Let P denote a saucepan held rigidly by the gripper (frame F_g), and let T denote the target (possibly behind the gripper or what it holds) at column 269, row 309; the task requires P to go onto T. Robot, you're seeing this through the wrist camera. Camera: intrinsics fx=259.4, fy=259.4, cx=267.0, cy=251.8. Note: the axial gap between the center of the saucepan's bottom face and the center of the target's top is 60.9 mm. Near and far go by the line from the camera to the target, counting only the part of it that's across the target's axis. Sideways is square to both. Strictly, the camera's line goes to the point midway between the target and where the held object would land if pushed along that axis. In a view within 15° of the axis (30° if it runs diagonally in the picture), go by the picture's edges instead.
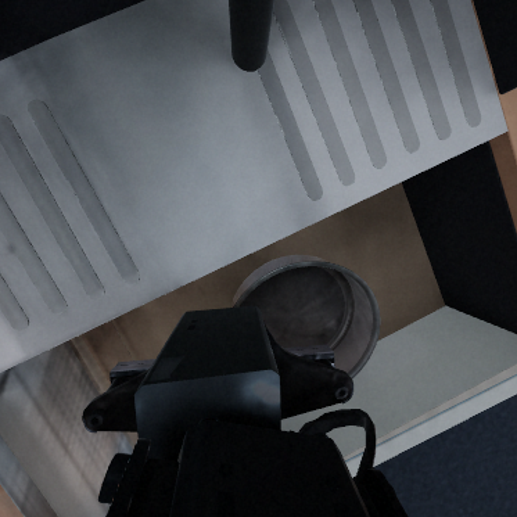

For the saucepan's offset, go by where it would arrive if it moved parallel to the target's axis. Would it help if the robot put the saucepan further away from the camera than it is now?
Yes

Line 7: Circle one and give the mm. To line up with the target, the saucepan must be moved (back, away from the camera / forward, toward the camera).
Back, away from the camera, 12.2 mm

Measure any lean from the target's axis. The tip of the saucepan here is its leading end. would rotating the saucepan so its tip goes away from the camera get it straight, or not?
yes

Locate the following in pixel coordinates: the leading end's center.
(292, 313)

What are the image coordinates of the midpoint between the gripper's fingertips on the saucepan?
(229, 334)

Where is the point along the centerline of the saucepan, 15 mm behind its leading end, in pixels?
(298, 325)

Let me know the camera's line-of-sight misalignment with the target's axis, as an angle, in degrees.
20

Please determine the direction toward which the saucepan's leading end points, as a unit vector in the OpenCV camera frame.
[-0.17, -0.29, 0.94]

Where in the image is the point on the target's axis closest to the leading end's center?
(278, 337)

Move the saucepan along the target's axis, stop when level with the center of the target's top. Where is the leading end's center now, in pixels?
(280, 291)
